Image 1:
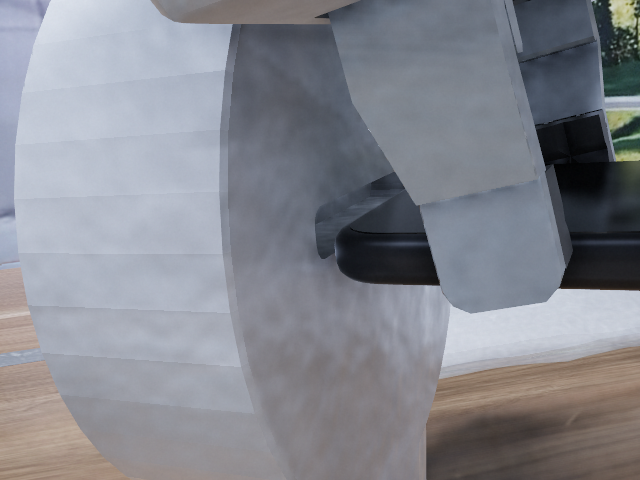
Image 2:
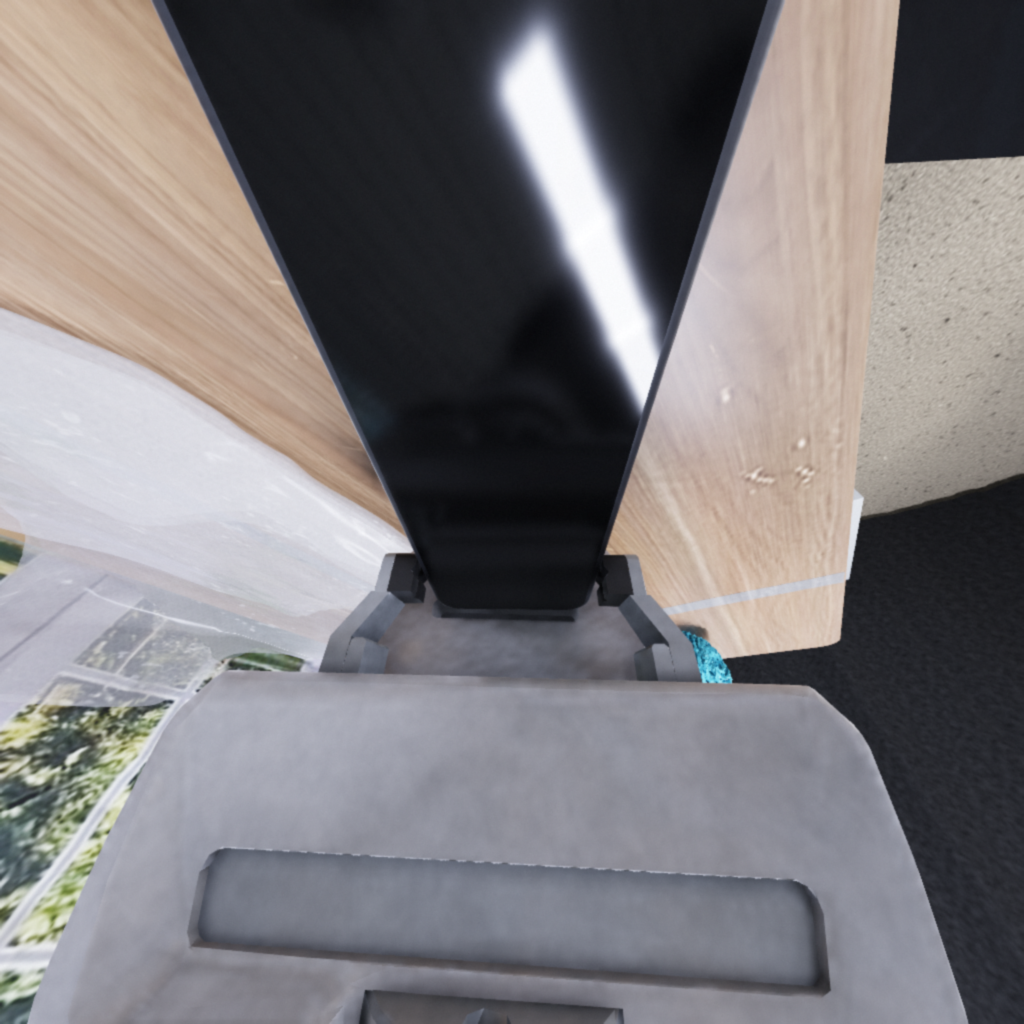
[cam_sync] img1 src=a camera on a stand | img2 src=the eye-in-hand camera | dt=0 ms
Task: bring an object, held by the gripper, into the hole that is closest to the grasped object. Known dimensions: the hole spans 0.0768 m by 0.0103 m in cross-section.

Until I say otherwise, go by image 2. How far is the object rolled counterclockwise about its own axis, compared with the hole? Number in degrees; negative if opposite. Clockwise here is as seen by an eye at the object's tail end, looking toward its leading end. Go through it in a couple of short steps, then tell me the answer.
Across its leading end, its midline runs from (454, 602) to (572, 603)
Matched to the hole, that would run from (454, 601) to (573, 605)
So it's rolled about 2° counterclockwise
Answer: 2
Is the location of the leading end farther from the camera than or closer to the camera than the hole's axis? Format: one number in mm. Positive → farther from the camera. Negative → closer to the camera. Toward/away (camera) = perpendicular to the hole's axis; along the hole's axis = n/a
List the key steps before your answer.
Image 2: leading end at (512, 603), hole at (504, 610)
Image 1: leading end at (384, 216), hole at (382, 200)
Let g be the gap along the axis, d the offset away from image 2's camera, and s the offset to the right in image 2
s ≈ 5.1 mm
In image 2 it looks 2.5 mm out along the axis: 0.42 g + 0.91 d - 0.03 s = 2.5
In image 1 it looks 0.5 mm out along the axis: 0.94 g + 0.12 d - 0.31 s = 0.5
Solving: g = 2.0 mm, d = 2.0 mm
Answer: 2.0
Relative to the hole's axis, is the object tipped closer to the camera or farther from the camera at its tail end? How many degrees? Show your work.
Leading end at (512, 603)
50 mm back along its center line: (508, 546)
If it were straight, that would be at (505, 546)
The difference has a component of 0.3 px closer to the camera
At about 2.02 px/mm, that's 0.3 / 2.02 = 0.1 mm
Its tail end leans asin(0.1 / 50) = 0° that way
Answer: 0 deg
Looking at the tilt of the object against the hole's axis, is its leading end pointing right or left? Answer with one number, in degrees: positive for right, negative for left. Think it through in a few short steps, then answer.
Leading end at (512, 603)
50 mm back along its center line: (508, 546)
If it were straight, that would be at (505, 546)
The difference has a component of 2.5 px right
At about 2.49 px/mm, that's 2.5 / 2.49 = 1.0 mm
Its tail end leans asin(1.0 / 50) = 1° that way, so its leading end points left
Answer: -1
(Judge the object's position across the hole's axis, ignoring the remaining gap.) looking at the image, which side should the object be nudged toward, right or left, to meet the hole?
left
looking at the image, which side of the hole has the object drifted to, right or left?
right
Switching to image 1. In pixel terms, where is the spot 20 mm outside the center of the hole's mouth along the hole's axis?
(467, 197)
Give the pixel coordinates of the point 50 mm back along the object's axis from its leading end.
(622, 213)
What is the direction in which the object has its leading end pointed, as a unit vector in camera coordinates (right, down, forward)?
[-0.91, 0.00, 0.43]
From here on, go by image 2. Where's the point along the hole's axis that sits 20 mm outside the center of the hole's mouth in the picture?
(500, 591)
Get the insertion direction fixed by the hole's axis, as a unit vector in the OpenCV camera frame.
[0.06, 0.68, 0.73]
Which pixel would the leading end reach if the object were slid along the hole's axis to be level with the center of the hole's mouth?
(513, 604)
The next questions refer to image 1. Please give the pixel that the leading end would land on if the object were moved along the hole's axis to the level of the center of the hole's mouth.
(376, 216)
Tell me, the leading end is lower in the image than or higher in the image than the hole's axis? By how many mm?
Lower, 3.8 mm
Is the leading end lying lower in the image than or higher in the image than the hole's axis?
Lower
